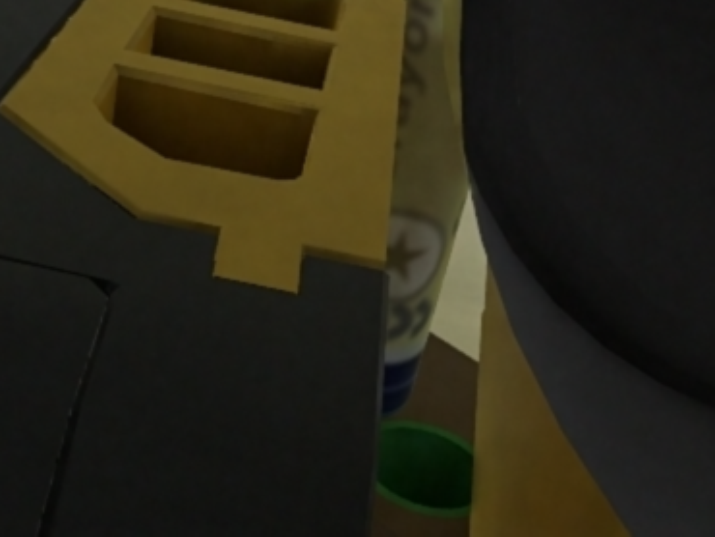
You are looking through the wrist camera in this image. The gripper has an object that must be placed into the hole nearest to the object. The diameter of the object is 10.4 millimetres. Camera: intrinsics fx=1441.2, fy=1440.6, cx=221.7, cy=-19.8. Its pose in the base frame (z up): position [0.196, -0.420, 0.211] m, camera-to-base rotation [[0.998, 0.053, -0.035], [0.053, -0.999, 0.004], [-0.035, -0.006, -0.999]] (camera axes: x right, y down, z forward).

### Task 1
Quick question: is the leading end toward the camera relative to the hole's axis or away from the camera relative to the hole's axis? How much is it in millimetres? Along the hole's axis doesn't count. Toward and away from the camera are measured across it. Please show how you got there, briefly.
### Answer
Leading end at (355, 388), hole at (424, 466)
Gap along the axis ≈ 3.9 mm
Pushed straight in, it lands at (346, 422)
Its miss has a component of 18.7 px away from the camera
Scale that way ≈ 6.07 px/mm
Offset = 18.7 / 6.07 = 3.1 mm
Answer: Away, 3.1 mm
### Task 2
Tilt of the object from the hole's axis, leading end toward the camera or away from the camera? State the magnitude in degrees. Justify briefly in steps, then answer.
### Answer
If it were straight, the object would be seen about 58° from end-on
It's seen about 50° from end-on
Its tail end leans 58 - 50 = 8° toward the camera, so its leading end points away from the camera
Answer: Away, 8°
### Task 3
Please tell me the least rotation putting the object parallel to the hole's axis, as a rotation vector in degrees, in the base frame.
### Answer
[-8, 1, -1]
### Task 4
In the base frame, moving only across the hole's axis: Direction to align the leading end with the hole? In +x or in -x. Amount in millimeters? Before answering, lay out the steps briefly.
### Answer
Move right ≈ 8.0 mm, along [0.97, -0.19, 0.15]
Move away from the camera ≈ -3.1 mm, along [0.20, 0.27, -0.94]
x: 8.0 × 0.97 + -3.1 × 0.2 = 7.1 mm
Answer: +x, 7.1 mm
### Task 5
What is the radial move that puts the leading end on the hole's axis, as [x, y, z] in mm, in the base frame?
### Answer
[7.1, -2.4, 4.1]
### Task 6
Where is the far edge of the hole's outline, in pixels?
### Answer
(431, 432)
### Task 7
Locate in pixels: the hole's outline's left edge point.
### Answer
(363, 447)
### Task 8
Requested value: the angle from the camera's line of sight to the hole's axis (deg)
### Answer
56°
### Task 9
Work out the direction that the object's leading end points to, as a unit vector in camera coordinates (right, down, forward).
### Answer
[-0.16, 0.88, 0.44]
